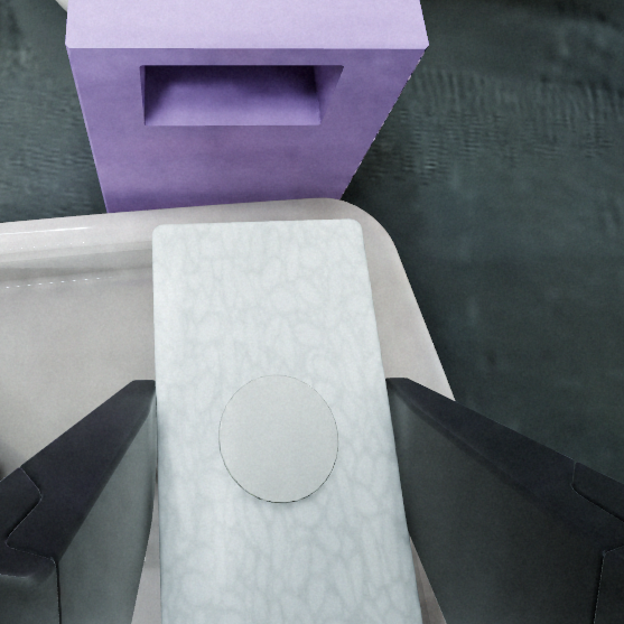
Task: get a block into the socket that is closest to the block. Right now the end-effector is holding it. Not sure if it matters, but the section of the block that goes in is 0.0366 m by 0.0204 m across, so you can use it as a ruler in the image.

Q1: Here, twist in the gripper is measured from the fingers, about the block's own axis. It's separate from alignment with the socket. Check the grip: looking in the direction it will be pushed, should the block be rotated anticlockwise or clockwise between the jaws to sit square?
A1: It should be rotated anticlockwise between the jaws.

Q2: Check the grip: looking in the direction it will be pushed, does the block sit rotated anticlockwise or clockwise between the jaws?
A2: It sits rotated clockwise between the jaws.

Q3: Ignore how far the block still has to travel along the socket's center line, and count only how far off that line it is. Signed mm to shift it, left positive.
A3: 0.7 mm

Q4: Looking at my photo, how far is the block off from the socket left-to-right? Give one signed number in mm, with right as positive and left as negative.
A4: +0.7 mm

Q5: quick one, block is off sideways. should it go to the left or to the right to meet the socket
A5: to the left

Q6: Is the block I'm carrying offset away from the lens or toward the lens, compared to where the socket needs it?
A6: It's offset away from the lens.

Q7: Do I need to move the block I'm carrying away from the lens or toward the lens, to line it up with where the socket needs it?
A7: I need to move it toward the lens.
